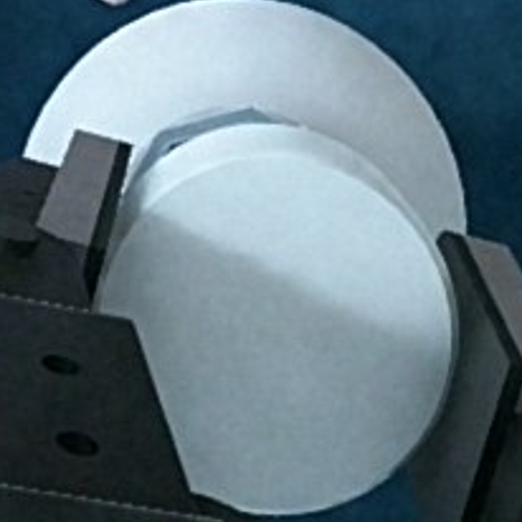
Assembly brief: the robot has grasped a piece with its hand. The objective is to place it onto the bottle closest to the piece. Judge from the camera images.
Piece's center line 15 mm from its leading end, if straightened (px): (267, 300)
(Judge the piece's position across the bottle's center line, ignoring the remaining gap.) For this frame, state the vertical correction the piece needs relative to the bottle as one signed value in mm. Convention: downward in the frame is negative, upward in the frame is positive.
+5 mm
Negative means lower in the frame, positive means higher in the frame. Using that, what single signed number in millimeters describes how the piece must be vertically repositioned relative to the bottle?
+5 mm
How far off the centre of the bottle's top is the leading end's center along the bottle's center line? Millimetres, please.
Hard to tell when looking along the axis: about 11 to 29 mm. A side view would settle it.
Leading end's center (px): (264, 289)
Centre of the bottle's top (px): (237, 234)
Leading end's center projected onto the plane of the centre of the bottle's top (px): (261, 281)
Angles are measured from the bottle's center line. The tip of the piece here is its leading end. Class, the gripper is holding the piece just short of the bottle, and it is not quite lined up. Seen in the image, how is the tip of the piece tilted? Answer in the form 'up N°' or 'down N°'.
up 9°
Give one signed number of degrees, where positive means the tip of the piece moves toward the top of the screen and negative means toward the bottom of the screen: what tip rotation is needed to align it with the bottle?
-9
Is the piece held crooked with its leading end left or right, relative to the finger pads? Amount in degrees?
Right, 1°
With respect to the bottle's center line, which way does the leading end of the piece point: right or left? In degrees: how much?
Left, 1°
